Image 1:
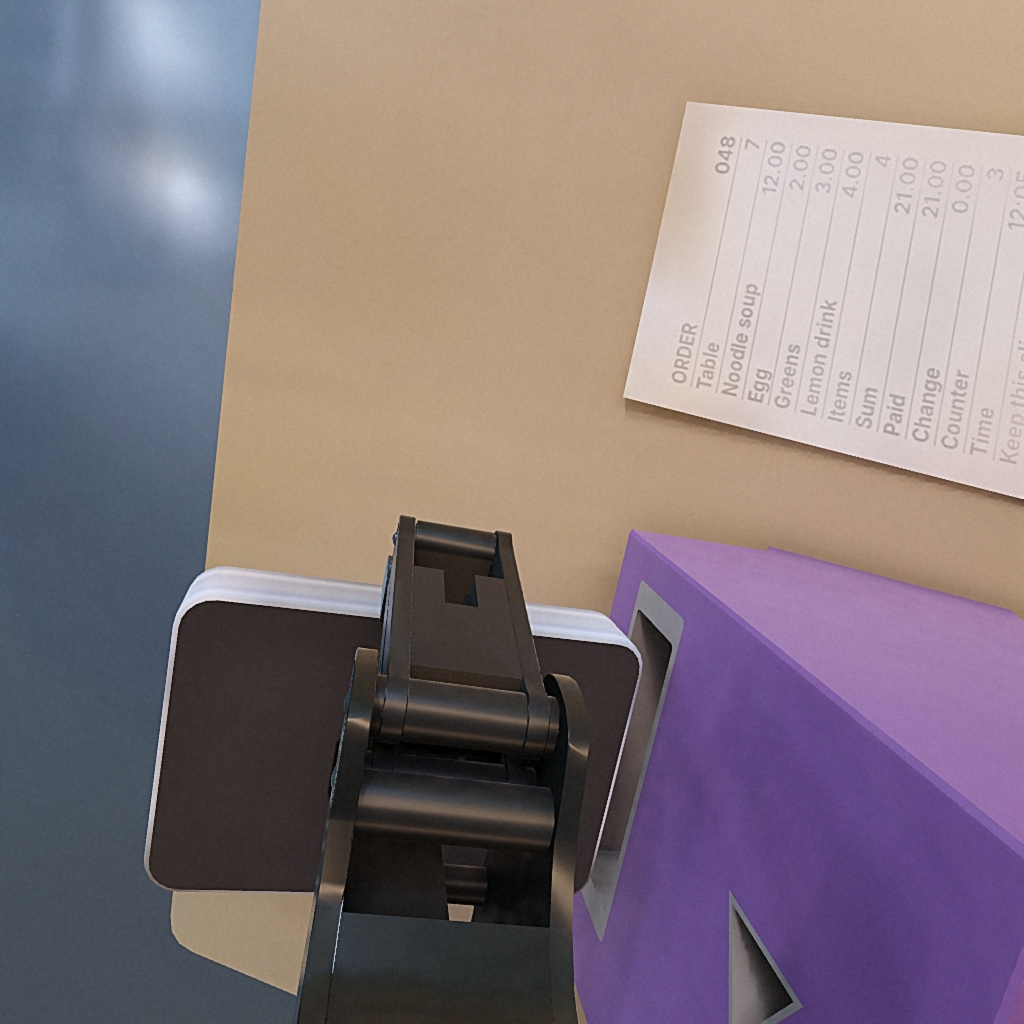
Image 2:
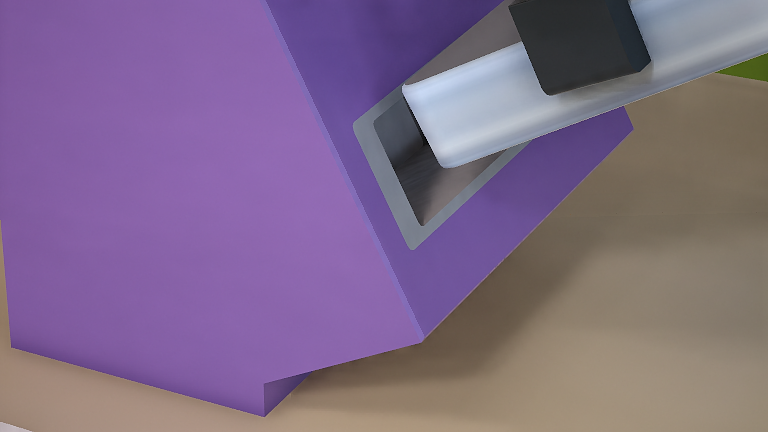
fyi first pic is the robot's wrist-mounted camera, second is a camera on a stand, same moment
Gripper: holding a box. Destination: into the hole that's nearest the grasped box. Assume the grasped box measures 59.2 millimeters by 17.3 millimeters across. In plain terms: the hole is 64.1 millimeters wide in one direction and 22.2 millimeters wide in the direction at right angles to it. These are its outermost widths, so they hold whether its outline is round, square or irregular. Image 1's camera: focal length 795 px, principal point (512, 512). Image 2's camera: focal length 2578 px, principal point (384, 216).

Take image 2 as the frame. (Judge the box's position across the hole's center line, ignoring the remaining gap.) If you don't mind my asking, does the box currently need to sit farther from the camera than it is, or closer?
farther

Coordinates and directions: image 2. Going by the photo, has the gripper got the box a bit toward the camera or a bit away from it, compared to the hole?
A bit toward the camera, 5.2 mm.

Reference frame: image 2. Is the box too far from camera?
No

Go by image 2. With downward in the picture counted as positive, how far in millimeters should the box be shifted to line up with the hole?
+6.0 mm

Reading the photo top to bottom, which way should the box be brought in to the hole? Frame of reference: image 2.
Toward the bottom

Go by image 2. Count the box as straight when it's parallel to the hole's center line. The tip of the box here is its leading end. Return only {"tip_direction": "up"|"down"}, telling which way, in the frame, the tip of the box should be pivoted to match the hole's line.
{"tip_direction": "up"}

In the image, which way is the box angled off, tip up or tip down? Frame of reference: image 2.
Tip down
